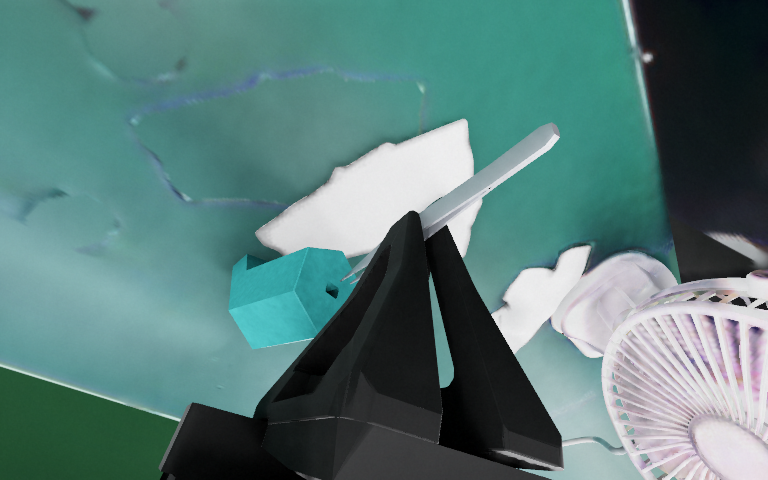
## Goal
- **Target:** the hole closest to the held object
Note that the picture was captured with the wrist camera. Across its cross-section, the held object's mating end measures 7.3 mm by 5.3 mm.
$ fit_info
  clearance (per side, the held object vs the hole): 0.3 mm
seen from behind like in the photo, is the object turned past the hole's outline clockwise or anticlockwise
anticlockwise
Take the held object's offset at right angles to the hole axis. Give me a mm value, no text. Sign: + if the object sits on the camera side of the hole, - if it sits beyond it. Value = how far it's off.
-7
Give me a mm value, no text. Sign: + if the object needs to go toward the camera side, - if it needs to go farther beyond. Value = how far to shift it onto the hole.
7
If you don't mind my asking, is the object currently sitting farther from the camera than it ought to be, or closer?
farther
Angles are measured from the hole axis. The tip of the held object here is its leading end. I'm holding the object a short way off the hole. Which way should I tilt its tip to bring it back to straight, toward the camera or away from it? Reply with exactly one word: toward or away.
toward
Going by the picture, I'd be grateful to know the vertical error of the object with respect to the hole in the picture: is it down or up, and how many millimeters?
Up, 2 mm
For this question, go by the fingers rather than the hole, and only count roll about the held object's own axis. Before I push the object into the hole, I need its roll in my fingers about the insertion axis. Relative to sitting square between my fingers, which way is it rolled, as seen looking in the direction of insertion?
Counterclockwise
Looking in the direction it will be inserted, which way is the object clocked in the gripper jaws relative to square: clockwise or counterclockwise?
Counterclockwise
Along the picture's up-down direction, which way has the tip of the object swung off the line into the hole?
Downward
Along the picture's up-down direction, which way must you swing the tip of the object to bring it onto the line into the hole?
Upward
